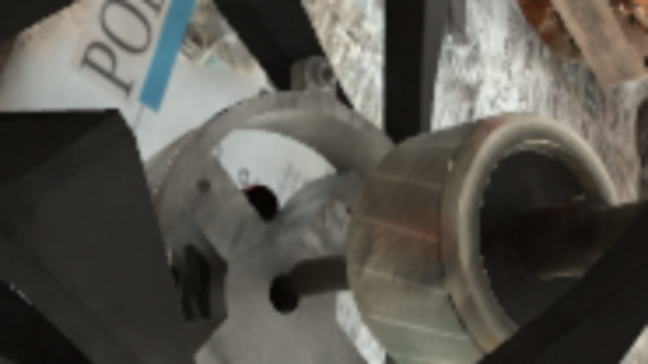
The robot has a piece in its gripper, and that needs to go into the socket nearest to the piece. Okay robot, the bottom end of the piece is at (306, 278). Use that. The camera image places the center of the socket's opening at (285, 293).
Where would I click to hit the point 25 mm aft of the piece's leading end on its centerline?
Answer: (384, 266)
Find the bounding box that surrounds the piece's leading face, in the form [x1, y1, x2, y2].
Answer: [290, 259, 321, 296]
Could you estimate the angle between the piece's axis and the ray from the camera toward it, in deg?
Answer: 36
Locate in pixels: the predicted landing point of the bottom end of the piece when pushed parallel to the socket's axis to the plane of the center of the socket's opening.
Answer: (299, 279)
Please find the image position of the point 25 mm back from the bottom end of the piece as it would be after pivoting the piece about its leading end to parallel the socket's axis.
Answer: (397, 262)
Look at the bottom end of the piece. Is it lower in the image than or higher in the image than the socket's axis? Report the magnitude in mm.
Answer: 2.5 mm higher
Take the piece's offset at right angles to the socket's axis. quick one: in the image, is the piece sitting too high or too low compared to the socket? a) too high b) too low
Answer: a
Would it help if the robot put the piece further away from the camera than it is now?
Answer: No
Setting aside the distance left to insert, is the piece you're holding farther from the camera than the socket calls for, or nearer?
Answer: Farther
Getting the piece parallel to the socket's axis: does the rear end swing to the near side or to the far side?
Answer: far side
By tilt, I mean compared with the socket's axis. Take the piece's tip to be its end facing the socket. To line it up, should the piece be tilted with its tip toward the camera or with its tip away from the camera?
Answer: Tilt it 8° with its tip toward the camera.
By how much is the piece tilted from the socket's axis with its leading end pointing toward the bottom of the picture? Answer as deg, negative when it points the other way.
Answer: -1
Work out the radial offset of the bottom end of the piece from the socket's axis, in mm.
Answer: 5.1
